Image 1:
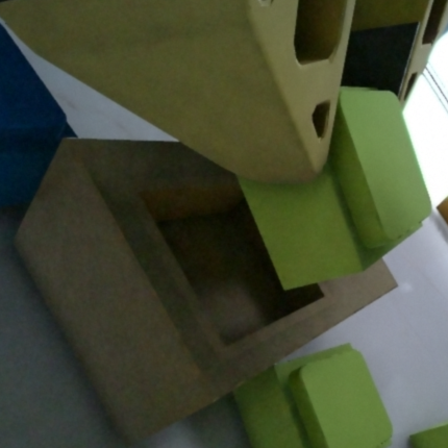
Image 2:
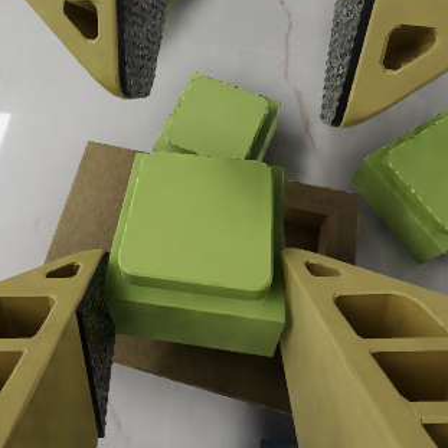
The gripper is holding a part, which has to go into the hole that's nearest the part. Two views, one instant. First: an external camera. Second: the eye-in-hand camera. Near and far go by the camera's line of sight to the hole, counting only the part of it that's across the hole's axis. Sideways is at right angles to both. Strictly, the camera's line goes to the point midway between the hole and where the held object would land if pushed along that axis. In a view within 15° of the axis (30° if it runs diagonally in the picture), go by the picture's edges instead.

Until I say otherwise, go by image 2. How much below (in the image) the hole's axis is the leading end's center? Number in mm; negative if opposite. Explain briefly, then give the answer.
Leading end at (200, 268), hole at (253, 265)
Gap along the axis ≈ 11.1 mm
Pushed straight in, it lands at (202, 275)
Its miss has a component of 8.6 px toward the bottom of the picture
Scale that way ≈ 4.35 px/mm
Offset = 8.6 / 4.35 = 2.0 mm
Answer: +2.0
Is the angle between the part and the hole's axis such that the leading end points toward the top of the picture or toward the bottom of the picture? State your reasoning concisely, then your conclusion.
Leading end at (200, 268)
20 mm back along its center line: (200, 222)
If it were straight, that would be at (193, 250)
The difference has a component of 29.1 px toward the top of the picture
At about 5.44 px/mm, that's 29.1 / 5.44 = 5.3 mm
Its tail end leans asin(5.3 / 20) = 15° that way, so its leading end points toward the bottom of the picture
Answer: Down
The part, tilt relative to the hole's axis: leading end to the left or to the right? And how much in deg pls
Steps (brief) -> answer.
Leading end at (200, 268)
20 mm back along its center line: (200, 222)
If it were straight, that would be at (193, 250)
The difference has a component of 6.8 px to the right
At about 5.34 px/mm, that's 6.8 / 5.34 = 1.3 mm
Its tail end leans asin(1.3 / 20) = 4° that way, so its leading end points to the left
Answer: Left, 4 degrees
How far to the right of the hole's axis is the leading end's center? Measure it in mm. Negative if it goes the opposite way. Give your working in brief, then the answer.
Leading end at (200, 268), hole at (253, 265)
Gap along the axis ≈ 11.1 mm
Pushed straight in, it lands at (202, 275)
Its miss has a component of 51.4 px to the left
Scale that way ≈ 4.14 px/mm
Offset = 51.4 / 4.14 = 12.4 mm
Answer: -12.4
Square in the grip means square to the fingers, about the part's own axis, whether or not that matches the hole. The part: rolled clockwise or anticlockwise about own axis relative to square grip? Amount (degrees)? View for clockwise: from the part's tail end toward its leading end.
Clockwise, 8 degrees
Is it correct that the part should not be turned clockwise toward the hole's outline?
No
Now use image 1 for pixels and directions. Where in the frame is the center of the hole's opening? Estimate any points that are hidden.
(244, 251)
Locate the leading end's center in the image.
(298, 198)
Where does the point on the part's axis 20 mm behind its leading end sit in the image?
(376, 167)
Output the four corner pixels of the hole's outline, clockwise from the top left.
(137, 191), (259, 182), (325, 296), (225, 346)
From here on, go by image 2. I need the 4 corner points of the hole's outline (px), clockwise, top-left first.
(202, 189), (329, 215), (315, 359), (173, 320)
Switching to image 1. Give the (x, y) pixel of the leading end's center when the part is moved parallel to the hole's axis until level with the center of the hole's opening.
(269, 224)
